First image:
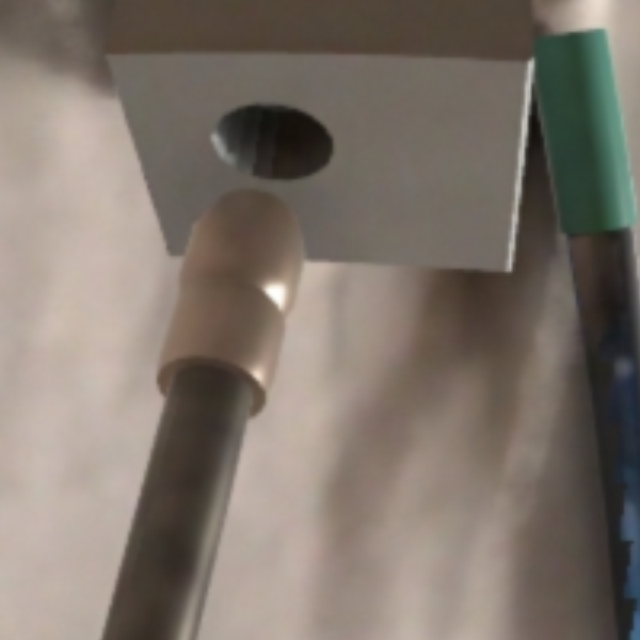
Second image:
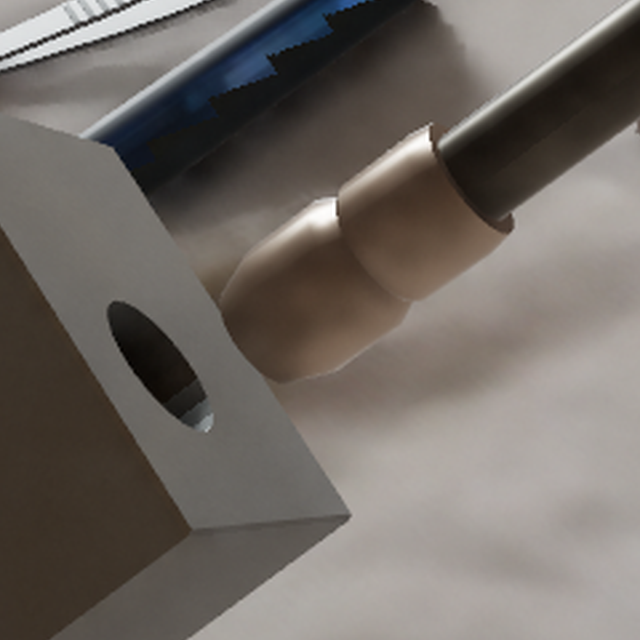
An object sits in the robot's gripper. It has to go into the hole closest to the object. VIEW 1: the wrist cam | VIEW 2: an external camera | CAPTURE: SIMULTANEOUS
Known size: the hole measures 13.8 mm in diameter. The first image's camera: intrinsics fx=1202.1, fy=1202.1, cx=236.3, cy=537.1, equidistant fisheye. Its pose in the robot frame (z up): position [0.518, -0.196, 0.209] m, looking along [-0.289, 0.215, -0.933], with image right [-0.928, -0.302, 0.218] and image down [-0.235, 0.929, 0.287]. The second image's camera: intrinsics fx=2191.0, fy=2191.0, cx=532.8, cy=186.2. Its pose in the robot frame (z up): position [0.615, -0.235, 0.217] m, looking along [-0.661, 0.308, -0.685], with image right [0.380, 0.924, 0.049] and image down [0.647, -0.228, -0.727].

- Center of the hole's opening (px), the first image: [273, 143]
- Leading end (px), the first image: [256, 212]
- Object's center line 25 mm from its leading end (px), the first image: [212, 385]
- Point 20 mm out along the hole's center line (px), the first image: [251, 288]
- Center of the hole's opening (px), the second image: [160, 365]
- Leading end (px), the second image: [249, 343]
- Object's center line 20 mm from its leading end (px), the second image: [421, 215]
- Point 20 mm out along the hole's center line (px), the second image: [340, 229]
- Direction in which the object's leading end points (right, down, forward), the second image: [-0.78, 0.57, 0.27]
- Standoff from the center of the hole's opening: 6.2 mm
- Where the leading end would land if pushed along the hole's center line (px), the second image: [194, 383]
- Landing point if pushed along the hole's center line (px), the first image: [262, 171]

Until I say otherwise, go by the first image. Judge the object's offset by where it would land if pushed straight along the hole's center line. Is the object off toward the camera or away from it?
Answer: away

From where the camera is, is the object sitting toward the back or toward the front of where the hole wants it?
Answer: back

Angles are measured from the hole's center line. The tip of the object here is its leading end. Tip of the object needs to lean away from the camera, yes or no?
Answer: No

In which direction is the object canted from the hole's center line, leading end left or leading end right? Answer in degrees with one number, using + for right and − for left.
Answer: 4

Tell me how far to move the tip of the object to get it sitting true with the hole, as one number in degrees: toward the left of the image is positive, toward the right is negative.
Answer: 4°
